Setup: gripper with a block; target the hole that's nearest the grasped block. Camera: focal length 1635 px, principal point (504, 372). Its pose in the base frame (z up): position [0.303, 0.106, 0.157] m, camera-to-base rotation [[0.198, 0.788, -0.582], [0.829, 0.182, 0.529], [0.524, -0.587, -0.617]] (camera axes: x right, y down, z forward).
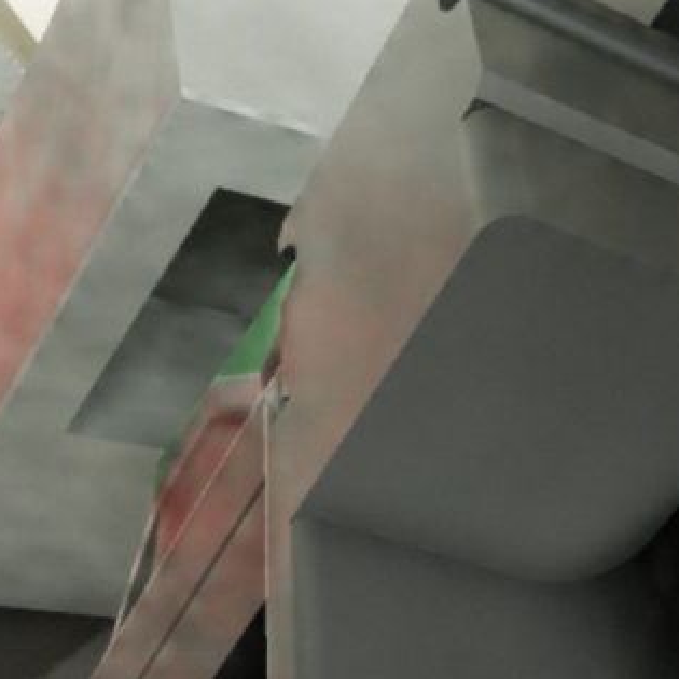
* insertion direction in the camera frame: [-0.20, -0.79, 0.58]
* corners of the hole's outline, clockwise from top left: (217, 186), (470, 252), (295, 471), (63, 432)
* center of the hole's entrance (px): (260, 345)
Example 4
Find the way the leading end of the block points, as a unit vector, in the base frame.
[-0.98, 0.18, 0.08]
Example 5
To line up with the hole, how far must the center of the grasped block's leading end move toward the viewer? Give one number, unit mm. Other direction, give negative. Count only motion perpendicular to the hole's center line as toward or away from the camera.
+2.8
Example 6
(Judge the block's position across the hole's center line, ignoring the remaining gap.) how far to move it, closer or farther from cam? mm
closer, 2.8 mm
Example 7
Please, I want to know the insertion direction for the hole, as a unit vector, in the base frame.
[-1.00, 0.00, 0.00]
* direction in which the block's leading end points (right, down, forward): [0.00, -0.79, 0.61]
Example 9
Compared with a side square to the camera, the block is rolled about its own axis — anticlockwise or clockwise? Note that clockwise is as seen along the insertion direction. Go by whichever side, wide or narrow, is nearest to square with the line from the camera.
clockwise
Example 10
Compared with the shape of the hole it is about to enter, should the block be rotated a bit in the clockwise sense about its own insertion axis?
Yes
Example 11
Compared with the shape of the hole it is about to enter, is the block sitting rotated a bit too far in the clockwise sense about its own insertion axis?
No
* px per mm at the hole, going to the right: 9.8
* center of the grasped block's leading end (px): (344, 401)
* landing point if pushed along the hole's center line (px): (335, 350)
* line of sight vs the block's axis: 53.4°
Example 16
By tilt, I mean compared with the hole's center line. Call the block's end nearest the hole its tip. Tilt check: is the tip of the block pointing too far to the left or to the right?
right
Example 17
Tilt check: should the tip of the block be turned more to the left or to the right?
left
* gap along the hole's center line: 6.8 mm
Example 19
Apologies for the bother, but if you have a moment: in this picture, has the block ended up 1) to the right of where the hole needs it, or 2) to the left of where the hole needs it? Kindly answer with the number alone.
1
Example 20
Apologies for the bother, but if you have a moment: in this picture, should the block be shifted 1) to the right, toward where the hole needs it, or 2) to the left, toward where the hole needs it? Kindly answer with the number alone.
2
